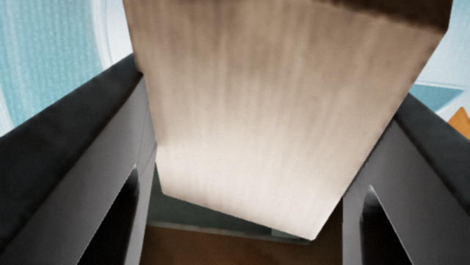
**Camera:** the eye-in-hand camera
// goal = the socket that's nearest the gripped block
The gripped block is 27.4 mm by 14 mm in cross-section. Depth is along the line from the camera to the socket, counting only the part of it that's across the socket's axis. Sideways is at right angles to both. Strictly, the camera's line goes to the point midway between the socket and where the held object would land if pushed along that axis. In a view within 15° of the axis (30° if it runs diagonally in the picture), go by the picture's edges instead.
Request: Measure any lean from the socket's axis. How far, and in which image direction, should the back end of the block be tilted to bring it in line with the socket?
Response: 6° to the right
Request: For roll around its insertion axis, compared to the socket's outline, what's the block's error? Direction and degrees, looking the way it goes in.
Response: Clockwise 12°
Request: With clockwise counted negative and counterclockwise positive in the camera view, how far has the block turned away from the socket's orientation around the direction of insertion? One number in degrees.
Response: -12°
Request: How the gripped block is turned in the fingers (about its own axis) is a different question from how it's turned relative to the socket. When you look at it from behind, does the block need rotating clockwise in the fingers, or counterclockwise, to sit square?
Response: counterclockwise
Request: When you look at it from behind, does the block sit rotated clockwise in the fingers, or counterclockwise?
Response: clockwise
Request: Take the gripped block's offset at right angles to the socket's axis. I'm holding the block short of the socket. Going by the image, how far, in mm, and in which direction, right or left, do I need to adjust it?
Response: 3.5 mm, left
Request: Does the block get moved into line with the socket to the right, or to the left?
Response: left
